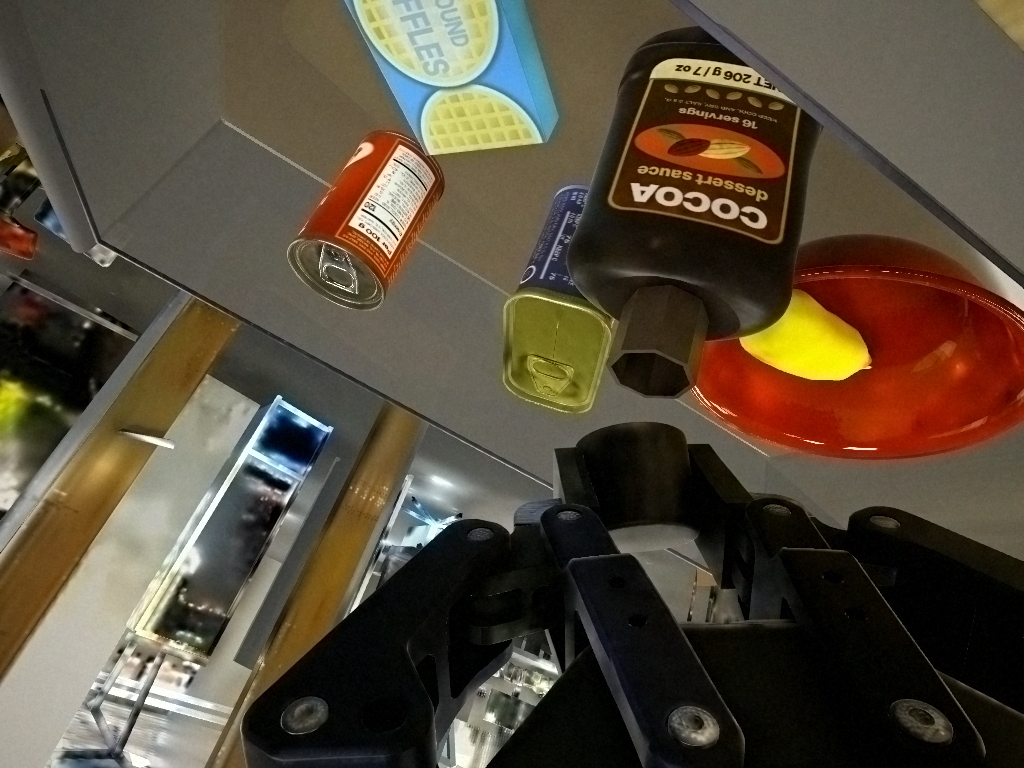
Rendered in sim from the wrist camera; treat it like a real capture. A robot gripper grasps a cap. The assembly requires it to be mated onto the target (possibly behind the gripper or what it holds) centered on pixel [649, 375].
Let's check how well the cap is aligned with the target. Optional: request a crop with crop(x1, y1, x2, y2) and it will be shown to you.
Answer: crop(500, 300, 810, 610)
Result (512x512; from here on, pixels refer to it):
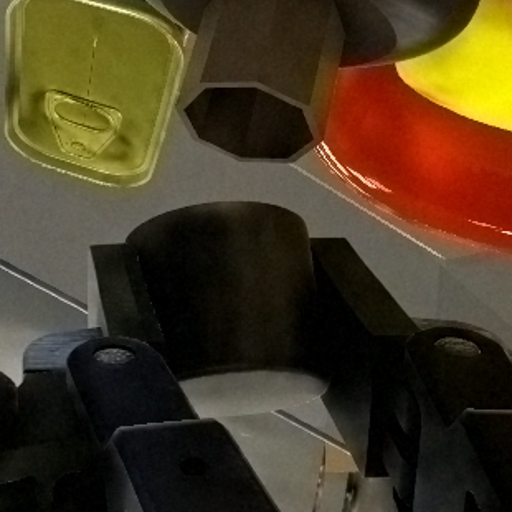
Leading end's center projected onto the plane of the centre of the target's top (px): [239, 140]
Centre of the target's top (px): [247, 124]
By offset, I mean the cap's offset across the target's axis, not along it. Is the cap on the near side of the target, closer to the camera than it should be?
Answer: No
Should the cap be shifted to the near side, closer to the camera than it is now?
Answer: Yes
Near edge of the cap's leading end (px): [225, 199]
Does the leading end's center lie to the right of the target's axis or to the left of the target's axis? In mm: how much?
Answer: Left, 0.8 mm
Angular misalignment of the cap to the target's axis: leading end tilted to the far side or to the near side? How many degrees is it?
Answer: Near side, 3.0 degrees
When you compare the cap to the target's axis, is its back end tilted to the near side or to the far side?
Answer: Far side
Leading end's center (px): [213, 237]
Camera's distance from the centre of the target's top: 17.6 cm
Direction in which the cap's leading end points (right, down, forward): [-0.02, -0.88, 0.48]
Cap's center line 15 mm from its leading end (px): [224, 324]
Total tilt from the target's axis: 19.7 degrees
